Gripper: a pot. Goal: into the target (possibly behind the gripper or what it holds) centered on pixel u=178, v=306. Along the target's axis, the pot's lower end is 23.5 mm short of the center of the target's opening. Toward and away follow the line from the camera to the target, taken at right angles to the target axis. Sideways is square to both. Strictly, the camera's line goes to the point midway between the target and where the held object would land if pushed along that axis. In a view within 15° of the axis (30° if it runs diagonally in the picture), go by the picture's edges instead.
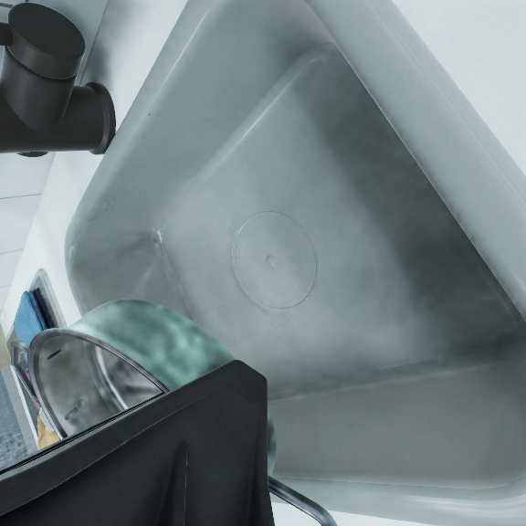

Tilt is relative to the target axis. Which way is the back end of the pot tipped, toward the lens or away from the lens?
Toward the lens
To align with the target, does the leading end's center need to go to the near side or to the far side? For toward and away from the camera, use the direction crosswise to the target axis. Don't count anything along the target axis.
Far side
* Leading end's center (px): (172, 390)
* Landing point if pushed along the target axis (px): (213, 367)
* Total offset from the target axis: 32.0 mm
